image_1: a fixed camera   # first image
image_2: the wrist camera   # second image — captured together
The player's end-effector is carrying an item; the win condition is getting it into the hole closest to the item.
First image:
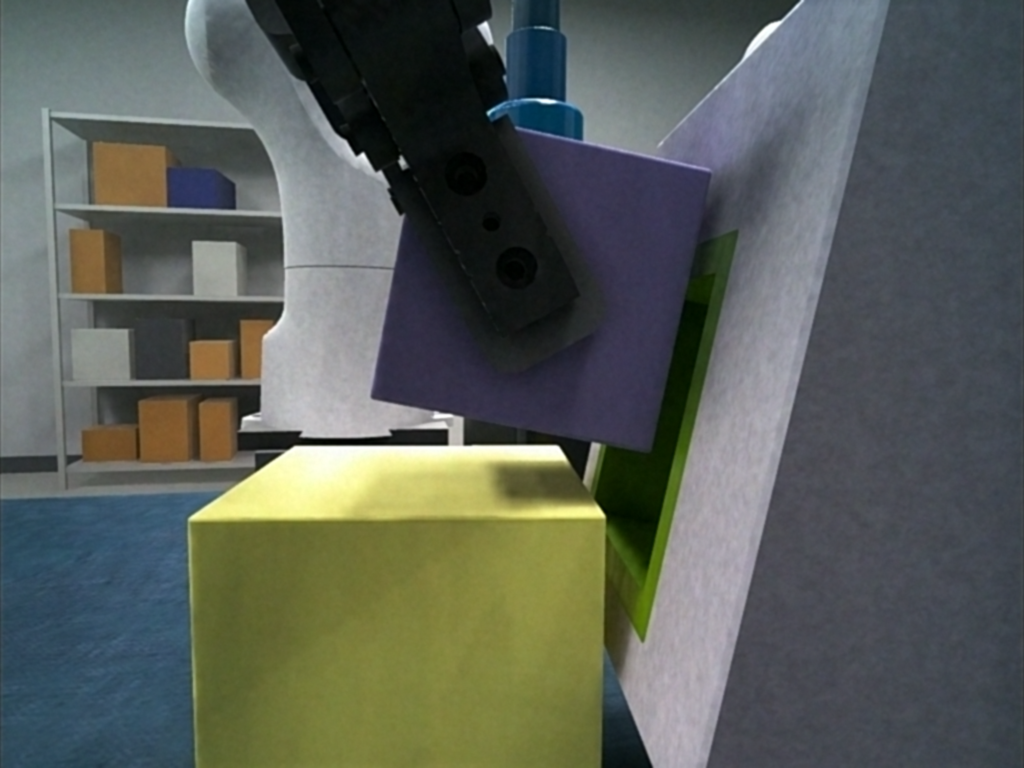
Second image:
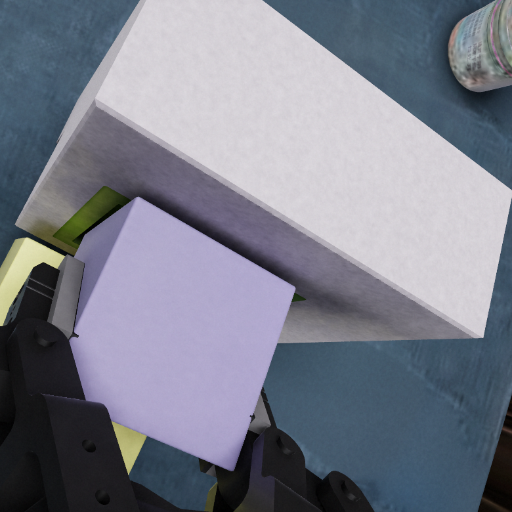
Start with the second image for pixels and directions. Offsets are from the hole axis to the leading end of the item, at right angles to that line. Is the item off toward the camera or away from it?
toward

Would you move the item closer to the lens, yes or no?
No

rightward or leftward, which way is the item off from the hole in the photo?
rightward
